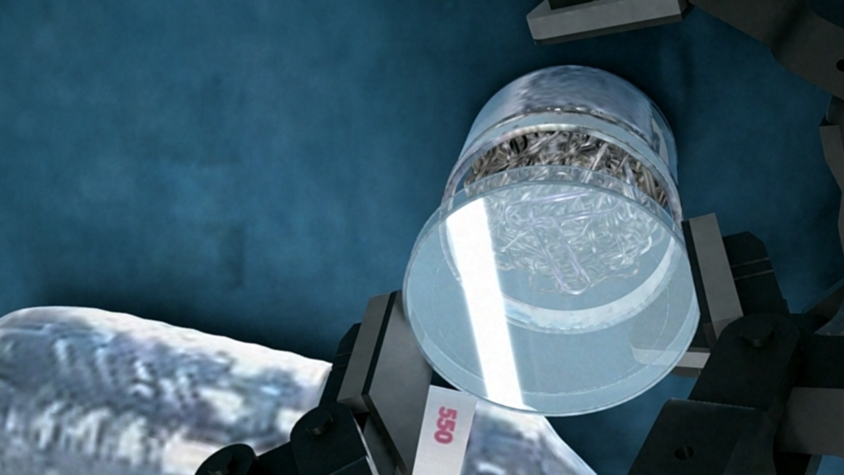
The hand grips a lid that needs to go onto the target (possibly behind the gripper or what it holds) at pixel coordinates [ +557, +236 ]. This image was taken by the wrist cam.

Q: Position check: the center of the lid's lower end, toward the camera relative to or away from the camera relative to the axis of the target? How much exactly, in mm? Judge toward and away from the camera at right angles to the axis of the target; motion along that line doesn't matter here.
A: 0.0 mm
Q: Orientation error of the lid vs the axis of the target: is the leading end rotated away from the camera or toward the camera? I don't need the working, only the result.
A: Toward
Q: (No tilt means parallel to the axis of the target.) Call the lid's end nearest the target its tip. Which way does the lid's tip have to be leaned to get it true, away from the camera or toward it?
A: Away
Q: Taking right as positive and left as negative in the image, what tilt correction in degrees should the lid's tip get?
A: 5.3°
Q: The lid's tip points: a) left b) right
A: a
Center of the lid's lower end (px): x=548, y=289
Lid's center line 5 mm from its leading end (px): x=548, y=303
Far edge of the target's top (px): x=541, y=333
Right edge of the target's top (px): x=681, y=256
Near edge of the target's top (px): x=576, y=124
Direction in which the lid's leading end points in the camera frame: [0.12, -0.55, 0.83]
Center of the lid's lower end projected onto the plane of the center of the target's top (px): x=557, y=236
